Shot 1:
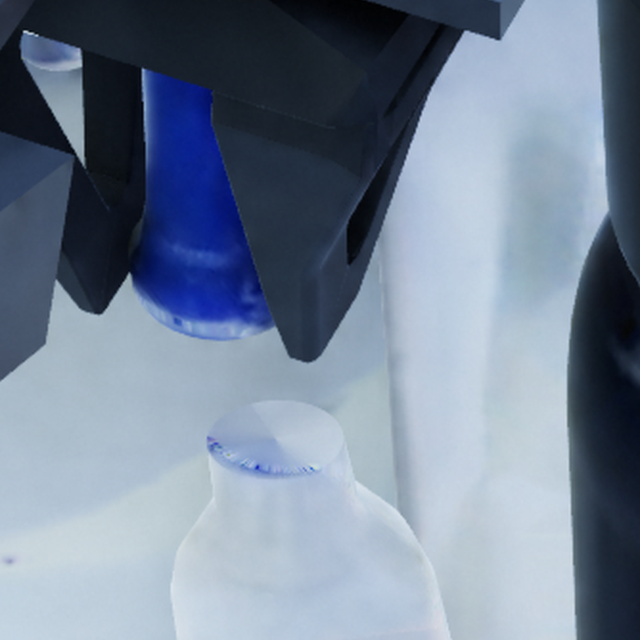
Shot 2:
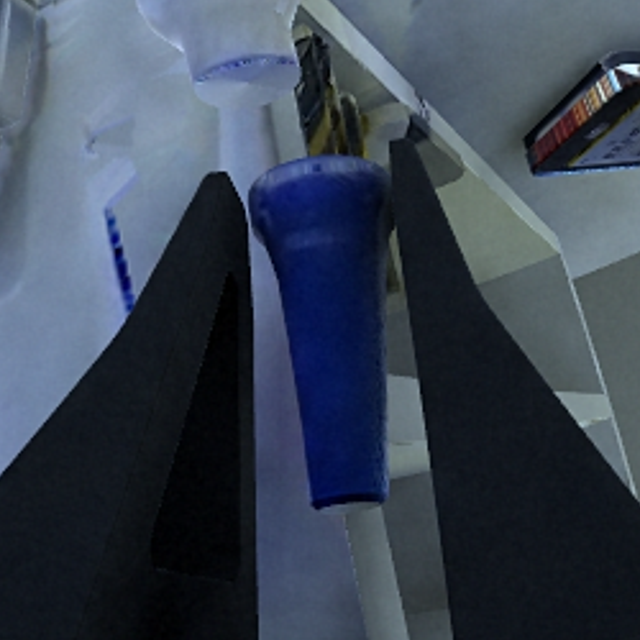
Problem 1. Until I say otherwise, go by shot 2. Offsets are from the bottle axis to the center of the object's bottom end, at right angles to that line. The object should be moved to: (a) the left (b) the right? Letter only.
a

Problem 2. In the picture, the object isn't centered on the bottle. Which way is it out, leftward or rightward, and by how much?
Rightward, 8.6 mm

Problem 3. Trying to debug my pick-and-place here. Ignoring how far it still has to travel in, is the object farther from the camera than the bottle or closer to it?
Farther

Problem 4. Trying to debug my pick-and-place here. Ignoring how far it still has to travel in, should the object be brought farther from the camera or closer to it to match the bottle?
Closer

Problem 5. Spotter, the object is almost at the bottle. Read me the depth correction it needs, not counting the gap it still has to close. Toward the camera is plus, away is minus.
+3.2 mm

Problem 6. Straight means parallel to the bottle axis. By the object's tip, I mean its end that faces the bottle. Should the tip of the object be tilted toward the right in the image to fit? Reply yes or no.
no

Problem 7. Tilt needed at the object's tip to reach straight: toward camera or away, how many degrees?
Toward, 10°

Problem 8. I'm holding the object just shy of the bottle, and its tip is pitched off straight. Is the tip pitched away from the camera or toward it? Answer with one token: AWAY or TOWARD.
AWAY
